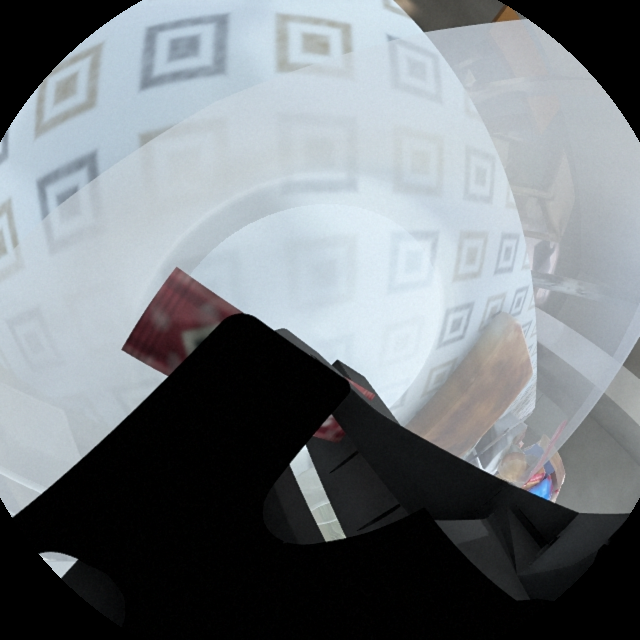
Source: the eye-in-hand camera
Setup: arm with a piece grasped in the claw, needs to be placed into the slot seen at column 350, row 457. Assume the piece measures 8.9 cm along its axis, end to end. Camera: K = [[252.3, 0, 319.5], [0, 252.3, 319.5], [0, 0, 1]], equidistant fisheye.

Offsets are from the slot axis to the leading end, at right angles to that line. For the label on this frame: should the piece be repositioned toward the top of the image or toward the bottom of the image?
Bottom
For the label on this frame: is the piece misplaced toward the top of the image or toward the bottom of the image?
Top
